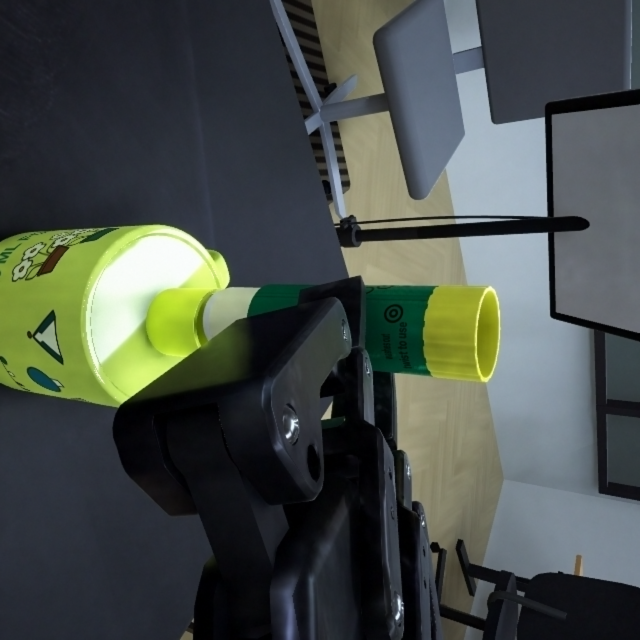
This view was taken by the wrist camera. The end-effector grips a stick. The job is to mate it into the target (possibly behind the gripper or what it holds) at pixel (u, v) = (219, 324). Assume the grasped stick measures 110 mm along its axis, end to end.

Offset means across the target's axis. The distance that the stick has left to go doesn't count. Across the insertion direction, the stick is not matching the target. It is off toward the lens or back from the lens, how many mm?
Toward the lens, 1.6 mm.
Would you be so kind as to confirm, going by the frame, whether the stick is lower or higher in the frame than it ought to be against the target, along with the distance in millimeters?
Higher, 2.2 mm
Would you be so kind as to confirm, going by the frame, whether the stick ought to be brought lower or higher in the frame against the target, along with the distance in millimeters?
Lower, 2.2 mm
